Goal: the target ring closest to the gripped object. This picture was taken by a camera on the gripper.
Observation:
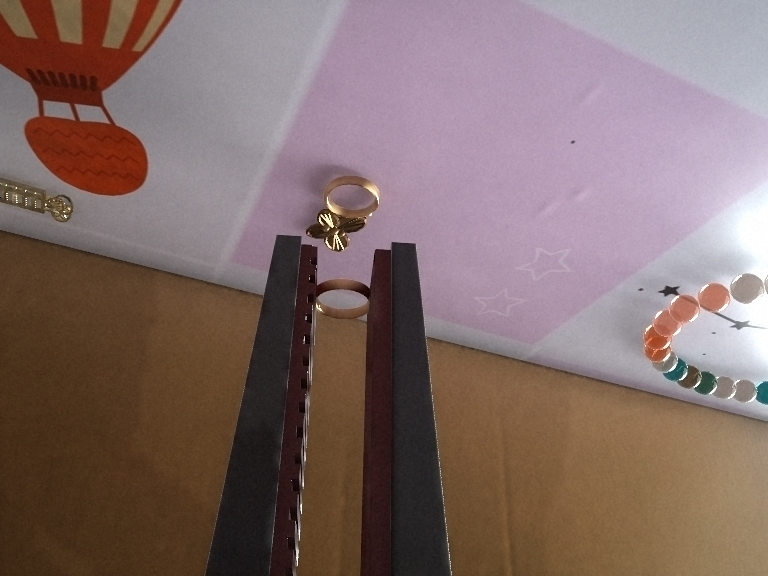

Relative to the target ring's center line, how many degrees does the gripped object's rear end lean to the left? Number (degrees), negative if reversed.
-1.4
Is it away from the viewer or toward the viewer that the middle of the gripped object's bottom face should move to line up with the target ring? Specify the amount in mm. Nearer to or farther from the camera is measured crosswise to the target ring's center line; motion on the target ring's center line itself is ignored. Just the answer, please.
Toward, 0.3 mm
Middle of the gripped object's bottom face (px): (341, 294)
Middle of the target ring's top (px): (352, 202)
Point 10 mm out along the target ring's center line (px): (350, 238)
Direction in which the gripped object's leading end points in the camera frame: [0.01, -0.84, 0.54]
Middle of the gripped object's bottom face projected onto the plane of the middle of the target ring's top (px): (349, 202)
